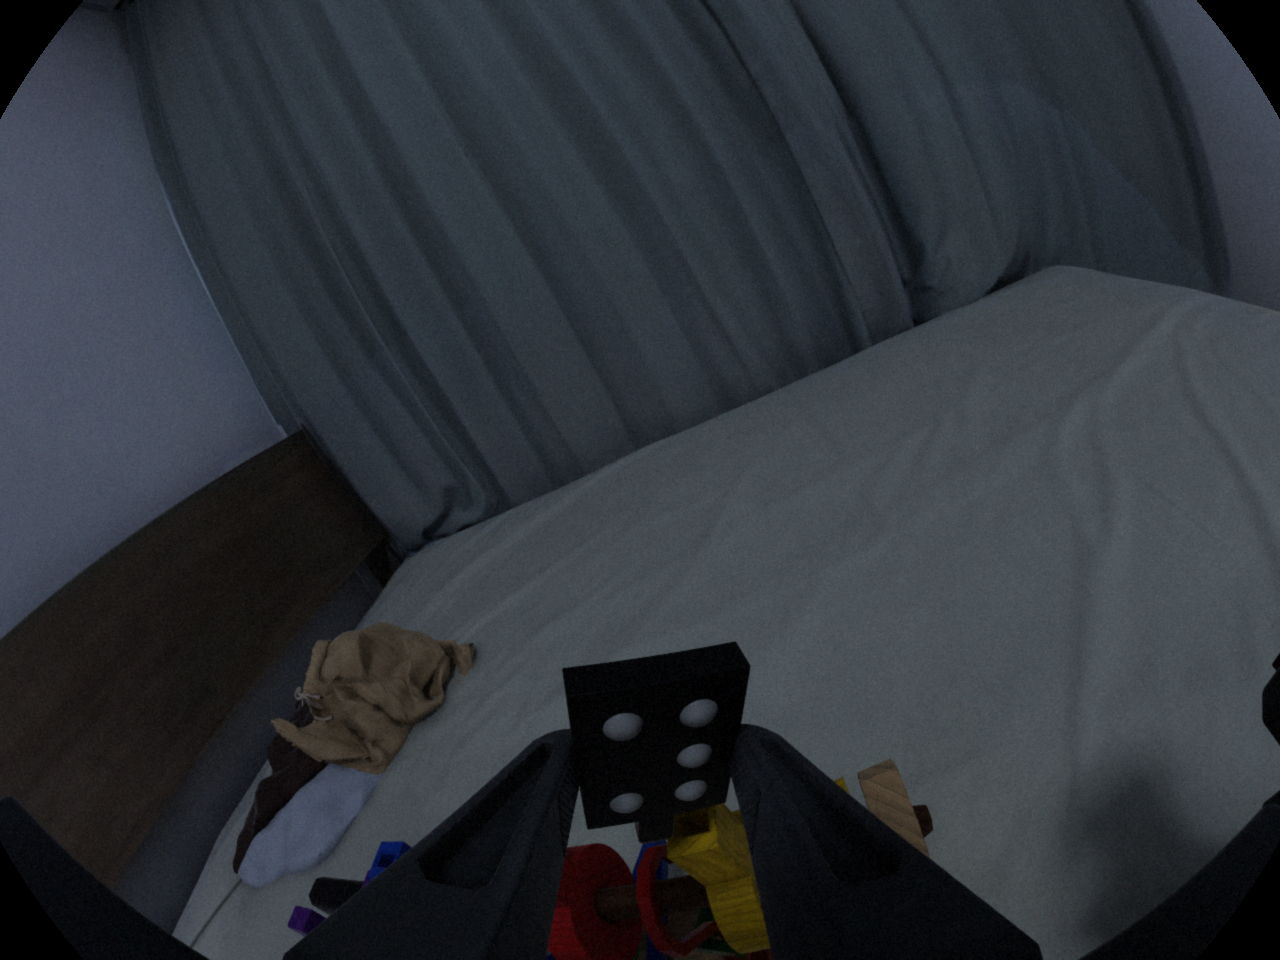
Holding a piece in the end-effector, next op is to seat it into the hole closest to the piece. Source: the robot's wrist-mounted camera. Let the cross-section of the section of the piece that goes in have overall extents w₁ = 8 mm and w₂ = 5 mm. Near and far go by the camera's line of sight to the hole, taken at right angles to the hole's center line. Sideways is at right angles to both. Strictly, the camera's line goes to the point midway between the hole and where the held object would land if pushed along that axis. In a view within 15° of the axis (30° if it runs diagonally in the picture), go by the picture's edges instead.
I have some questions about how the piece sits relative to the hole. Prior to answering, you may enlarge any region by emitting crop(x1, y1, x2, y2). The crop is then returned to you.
crop(520, 700, 780, 960)
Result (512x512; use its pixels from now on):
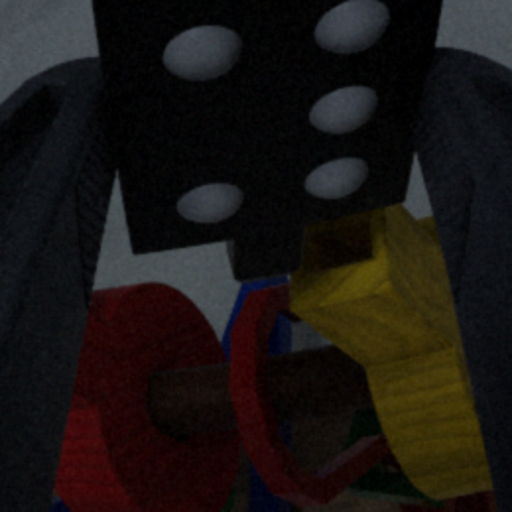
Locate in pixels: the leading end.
[263, 269]
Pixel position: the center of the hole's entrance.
[336, 244]
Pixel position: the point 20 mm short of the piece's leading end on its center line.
[265, 184]
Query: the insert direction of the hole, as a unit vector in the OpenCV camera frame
[0.46, 0.82, 0.33]
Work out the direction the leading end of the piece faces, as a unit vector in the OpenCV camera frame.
[0.01, 0.93, 0.36]
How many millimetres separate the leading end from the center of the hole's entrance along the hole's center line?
14.0 mm
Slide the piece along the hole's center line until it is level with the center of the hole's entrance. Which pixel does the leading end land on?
[312, 310]
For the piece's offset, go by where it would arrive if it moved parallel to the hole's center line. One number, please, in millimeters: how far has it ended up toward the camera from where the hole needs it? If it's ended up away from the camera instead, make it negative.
+5.3 mm
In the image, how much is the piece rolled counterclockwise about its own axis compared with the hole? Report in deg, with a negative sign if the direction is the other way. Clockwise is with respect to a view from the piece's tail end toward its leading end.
+14
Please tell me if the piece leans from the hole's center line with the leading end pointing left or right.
left
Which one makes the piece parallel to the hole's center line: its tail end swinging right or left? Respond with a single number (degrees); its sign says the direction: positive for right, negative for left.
-22
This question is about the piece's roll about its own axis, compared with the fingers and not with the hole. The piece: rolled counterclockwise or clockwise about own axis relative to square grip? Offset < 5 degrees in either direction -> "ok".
counterclockwise
